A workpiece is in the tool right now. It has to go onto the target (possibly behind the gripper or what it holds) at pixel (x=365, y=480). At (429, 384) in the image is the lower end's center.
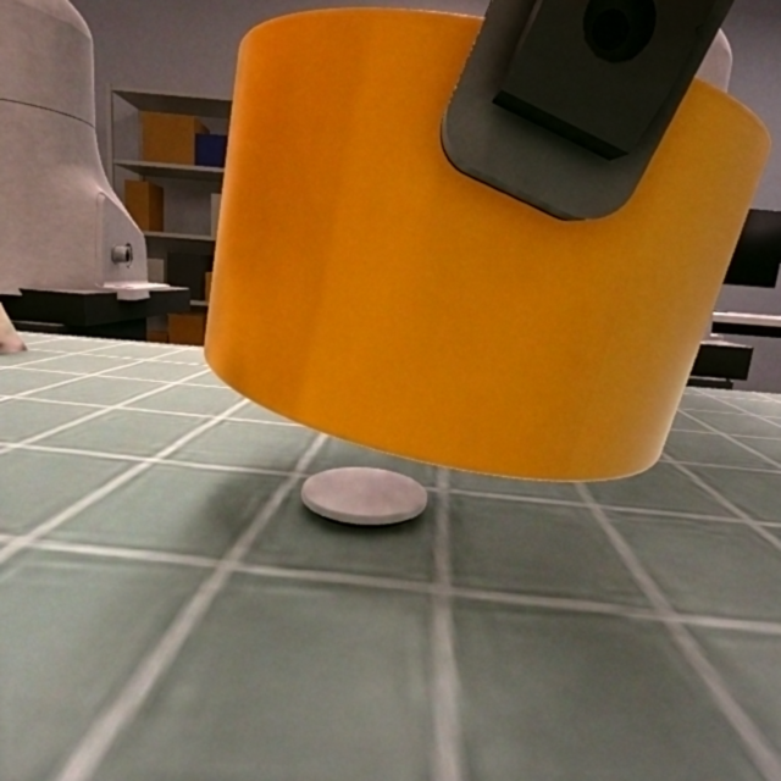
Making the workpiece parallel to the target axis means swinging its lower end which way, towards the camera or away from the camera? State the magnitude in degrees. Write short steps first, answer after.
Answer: If it were straight, the workpiece would be seen about 79° from end-on
It's seen about 76° from end-on
Its rear end leans 79 - 76 = 3° towards the camera, so its lower end points away from the camera
Final answer: towards, 3 degrees

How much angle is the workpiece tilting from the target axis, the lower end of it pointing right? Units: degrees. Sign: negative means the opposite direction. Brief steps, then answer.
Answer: Lower end at (429, 384)
30 mm back along its center line: (461, 245)
If it were straight, that would be at (442, 243)
The difference has a component of 18.5 px right
At about 4.85 px/mm, that's 18.5 / 4.85 = 3.8 mm
Its rear end leans asin(3.8 / 30) = 7° that way, so its lower end points left
Final answer: -7
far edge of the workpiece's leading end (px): (425, 345)
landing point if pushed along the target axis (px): (419, 487)
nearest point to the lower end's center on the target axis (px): (372, 378)
